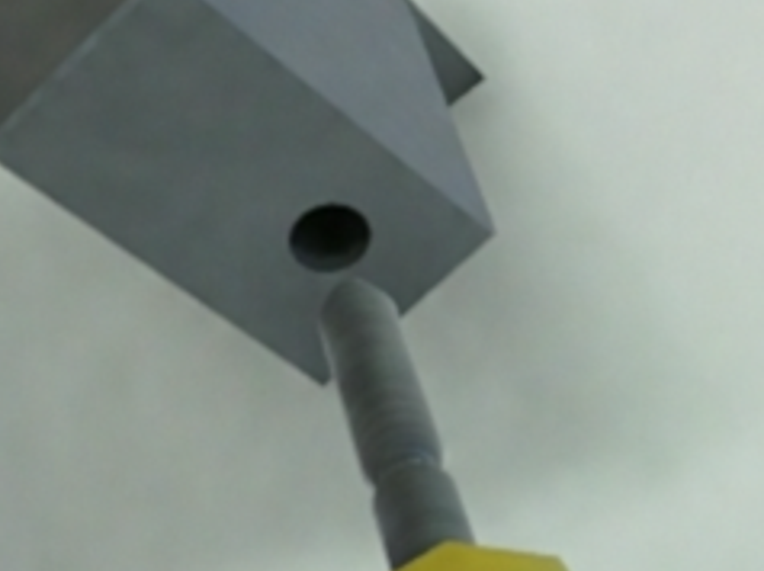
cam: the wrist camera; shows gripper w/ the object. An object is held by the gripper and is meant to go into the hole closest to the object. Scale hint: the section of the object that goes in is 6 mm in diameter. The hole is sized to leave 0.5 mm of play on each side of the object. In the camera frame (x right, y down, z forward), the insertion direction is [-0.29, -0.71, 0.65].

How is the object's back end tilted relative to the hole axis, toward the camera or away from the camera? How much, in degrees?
9° toward
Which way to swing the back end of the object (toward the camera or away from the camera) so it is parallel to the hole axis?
Away
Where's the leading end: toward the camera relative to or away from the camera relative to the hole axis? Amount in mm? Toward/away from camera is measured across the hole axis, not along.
8 mm toward
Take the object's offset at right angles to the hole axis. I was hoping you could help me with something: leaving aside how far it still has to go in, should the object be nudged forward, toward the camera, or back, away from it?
back
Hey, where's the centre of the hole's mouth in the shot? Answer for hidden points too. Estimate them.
(330,238)
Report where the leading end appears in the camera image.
(350,295)
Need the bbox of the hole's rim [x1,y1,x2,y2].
[289, 203, 370, 272]
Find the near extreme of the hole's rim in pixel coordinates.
(319,205)
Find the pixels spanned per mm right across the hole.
11.9
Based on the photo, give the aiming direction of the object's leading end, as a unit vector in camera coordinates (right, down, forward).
[-0.27, -0.60, 0.75]
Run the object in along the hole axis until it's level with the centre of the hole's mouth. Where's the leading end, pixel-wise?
(309,165)
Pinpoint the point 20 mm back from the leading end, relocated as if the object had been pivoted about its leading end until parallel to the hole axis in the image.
(402,462)
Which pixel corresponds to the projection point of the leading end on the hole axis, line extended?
(371,369)
